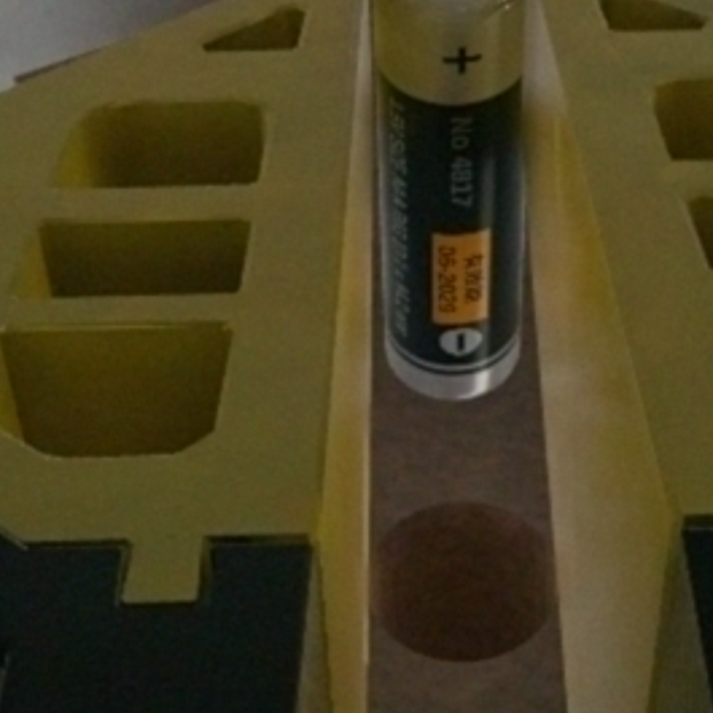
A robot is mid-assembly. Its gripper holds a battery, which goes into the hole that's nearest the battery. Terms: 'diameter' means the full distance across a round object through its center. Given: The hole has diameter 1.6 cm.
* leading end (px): (452, 350)
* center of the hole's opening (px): (461, 579)
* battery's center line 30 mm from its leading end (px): (452, 80)
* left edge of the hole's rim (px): (365, 583)
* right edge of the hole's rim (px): (558, 576)
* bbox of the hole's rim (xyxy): [366, 501, 558, 662]
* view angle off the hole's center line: 35.4°
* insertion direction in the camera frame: [0.08, 0.74, 0.67]

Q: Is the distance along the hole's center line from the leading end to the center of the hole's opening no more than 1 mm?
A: no
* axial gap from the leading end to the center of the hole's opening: 2.5 cm
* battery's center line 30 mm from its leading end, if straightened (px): (438, 55)
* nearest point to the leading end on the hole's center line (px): (452, 382)
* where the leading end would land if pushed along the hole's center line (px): (462, 548)

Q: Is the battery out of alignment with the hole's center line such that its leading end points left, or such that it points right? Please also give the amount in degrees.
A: left, 1.7°

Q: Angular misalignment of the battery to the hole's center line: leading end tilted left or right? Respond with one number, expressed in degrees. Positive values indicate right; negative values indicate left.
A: -1.7

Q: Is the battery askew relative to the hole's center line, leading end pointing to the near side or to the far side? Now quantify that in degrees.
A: far side, 4.7°

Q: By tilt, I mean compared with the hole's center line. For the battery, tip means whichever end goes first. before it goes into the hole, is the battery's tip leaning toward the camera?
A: no

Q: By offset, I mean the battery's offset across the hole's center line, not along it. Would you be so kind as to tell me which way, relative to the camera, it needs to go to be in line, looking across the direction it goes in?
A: Toward the camera
